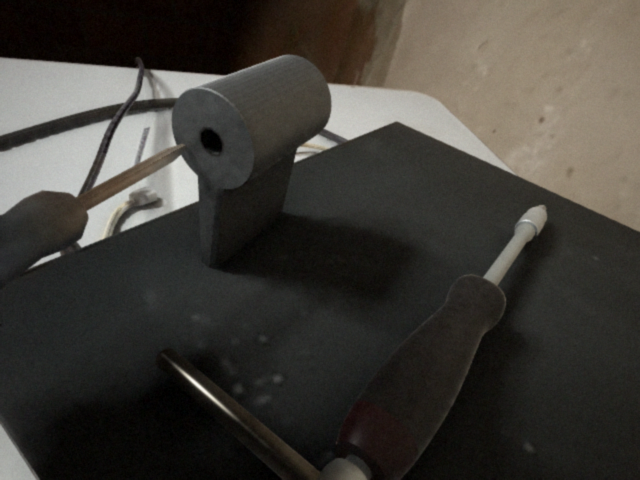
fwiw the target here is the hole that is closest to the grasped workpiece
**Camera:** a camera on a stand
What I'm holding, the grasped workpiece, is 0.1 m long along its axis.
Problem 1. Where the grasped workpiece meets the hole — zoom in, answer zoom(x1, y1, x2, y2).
zoom(100, 40, 270, 210)
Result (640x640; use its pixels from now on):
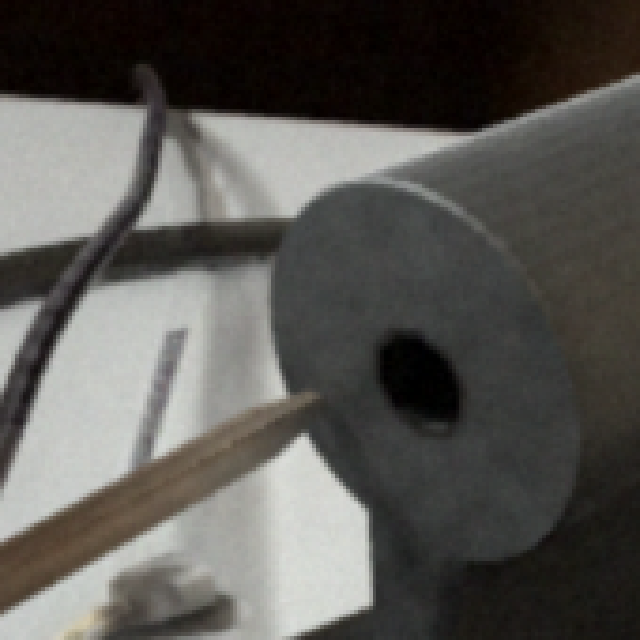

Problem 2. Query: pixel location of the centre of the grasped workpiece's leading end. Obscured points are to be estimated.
(321, 399)

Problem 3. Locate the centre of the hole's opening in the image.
(419, 384)

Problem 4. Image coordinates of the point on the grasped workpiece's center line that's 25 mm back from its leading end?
(57, 549)

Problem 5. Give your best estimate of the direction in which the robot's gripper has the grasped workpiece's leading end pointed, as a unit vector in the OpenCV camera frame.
[0.53, -0.56, 0.64]

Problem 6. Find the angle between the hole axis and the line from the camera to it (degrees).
47 degrees

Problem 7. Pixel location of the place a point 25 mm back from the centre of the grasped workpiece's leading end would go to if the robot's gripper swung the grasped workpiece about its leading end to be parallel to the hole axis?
(63, 527)

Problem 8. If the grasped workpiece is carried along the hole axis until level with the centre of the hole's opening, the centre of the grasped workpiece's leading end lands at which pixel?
(322, 399)

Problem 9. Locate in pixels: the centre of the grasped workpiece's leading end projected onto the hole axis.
(418, 384)

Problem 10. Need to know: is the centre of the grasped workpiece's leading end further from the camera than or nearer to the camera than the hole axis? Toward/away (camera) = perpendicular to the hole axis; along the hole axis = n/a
further

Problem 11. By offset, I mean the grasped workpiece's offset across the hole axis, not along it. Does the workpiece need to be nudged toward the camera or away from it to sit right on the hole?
Toward it

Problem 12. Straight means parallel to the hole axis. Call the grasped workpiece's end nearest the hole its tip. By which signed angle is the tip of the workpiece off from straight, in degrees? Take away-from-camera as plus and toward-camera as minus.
-6°

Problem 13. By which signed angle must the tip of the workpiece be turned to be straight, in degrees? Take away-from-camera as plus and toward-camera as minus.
+6°

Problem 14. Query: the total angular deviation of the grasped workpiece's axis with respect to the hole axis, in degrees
6 degrees
